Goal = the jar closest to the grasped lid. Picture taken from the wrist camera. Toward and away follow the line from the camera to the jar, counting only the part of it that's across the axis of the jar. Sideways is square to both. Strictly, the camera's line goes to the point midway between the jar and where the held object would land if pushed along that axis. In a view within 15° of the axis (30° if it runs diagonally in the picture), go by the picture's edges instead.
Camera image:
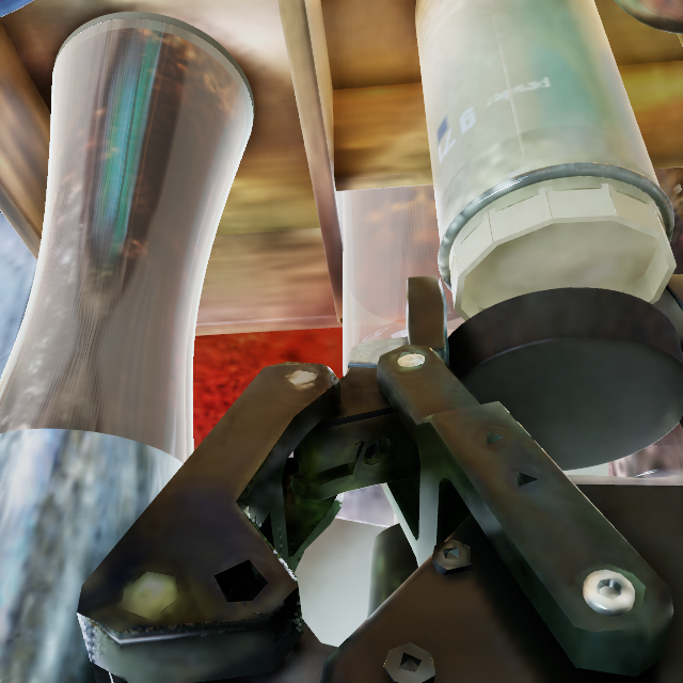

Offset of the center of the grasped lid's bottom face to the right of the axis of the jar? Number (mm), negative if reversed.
-5.0

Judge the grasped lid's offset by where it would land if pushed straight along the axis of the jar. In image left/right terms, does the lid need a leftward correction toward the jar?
No

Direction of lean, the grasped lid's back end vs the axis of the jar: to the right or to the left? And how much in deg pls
0 degrees

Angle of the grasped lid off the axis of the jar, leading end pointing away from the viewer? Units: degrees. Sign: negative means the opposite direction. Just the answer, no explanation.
6

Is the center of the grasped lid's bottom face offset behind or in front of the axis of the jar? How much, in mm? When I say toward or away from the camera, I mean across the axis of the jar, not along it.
11.9 mm behind
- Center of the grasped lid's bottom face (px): (551, 366)
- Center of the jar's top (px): (560, 288)
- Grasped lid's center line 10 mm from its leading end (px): (559, 406)
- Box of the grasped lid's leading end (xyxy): [434, 286, 677, 428]
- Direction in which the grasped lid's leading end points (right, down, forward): [0.03, -0.78, 0.62]
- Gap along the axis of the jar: 11.1 mm
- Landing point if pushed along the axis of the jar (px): (543, 323)
